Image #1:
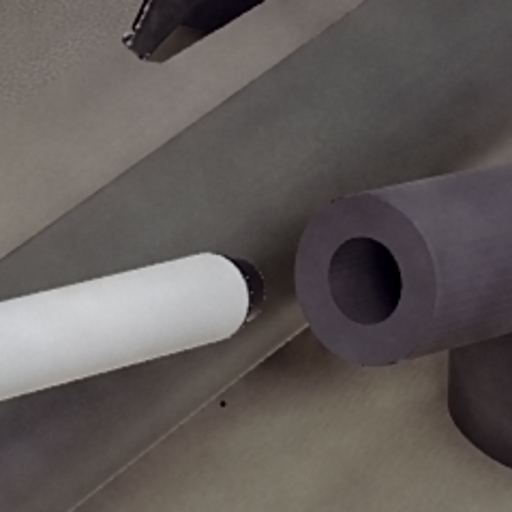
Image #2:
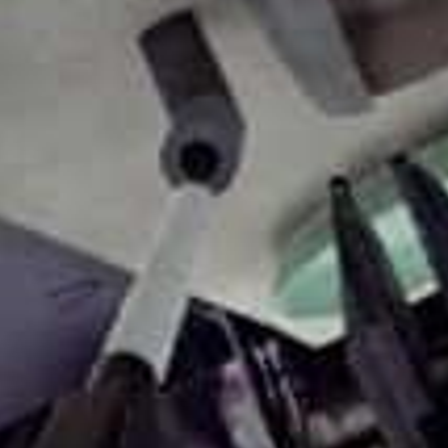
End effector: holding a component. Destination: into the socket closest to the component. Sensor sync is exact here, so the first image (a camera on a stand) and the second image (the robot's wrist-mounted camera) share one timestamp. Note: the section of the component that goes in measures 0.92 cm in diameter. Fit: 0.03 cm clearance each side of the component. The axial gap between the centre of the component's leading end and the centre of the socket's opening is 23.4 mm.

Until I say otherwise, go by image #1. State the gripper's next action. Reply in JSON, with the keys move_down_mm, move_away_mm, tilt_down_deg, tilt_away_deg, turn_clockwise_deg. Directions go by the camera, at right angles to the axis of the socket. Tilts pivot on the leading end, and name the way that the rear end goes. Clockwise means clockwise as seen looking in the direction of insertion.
{"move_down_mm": 2.2, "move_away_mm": 0.4, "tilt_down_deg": -1, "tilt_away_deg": 5, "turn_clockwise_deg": 0}
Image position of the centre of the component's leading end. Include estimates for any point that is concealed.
[237, 289]
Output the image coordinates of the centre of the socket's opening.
[364, 281]
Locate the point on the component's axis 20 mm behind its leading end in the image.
[136, 316]
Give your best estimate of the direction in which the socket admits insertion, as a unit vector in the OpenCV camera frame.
[0.59, -0.14, 0.80]
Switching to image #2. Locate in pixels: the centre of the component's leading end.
[197, 194]
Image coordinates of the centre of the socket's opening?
[199, 160]
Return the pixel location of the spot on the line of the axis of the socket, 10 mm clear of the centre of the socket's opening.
[194, 172]
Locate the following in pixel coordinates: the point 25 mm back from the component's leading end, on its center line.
[178, 243]
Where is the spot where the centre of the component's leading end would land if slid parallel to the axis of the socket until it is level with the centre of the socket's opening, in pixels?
[207, 165]
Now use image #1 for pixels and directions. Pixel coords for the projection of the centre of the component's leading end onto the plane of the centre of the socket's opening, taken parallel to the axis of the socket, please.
[362, 260]
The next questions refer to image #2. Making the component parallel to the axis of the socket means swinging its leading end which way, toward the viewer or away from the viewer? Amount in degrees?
Away, 5°
